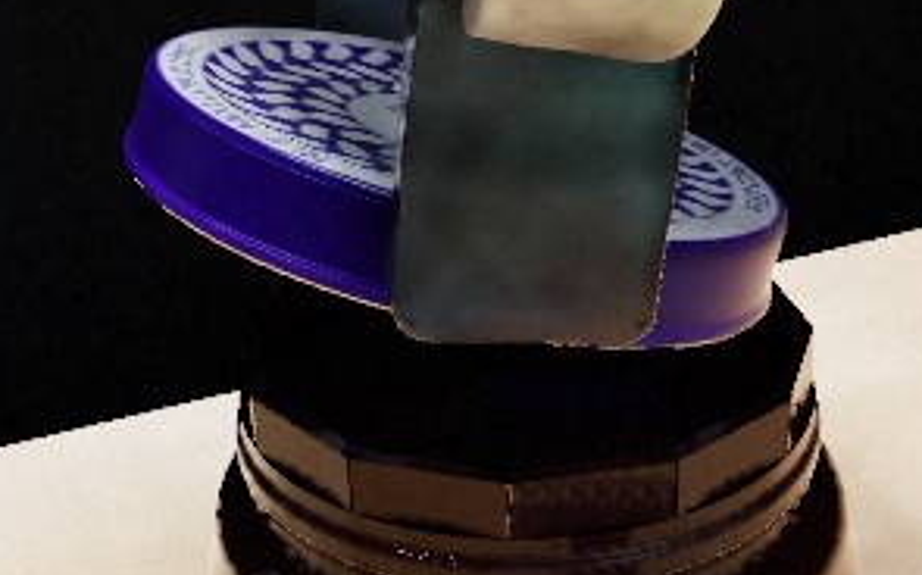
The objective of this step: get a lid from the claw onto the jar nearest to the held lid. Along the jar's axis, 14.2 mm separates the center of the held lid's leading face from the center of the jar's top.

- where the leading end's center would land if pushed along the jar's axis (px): (451, 334)
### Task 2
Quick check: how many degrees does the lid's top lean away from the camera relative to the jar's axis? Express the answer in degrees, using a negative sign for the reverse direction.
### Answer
7
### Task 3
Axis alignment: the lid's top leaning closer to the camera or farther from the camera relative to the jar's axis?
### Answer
farther
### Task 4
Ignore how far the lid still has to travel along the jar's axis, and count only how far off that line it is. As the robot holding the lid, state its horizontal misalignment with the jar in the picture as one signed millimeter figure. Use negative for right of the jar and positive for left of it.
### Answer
+7 mm
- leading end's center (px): (444, 210)
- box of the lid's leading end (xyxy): [122, 104, 766, 352]
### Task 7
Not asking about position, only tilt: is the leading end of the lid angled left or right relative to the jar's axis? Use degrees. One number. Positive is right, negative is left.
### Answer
-16
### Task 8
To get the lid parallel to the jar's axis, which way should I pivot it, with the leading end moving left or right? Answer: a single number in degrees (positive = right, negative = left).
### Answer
16
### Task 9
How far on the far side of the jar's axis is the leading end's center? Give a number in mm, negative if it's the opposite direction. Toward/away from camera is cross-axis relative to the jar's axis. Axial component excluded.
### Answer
-1
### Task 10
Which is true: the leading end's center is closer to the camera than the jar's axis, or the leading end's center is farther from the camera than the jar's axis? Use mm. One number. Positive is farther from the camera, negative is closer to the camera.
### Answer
-1
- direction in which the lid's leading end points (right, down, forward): [-0.21, 0.93, 0.31]
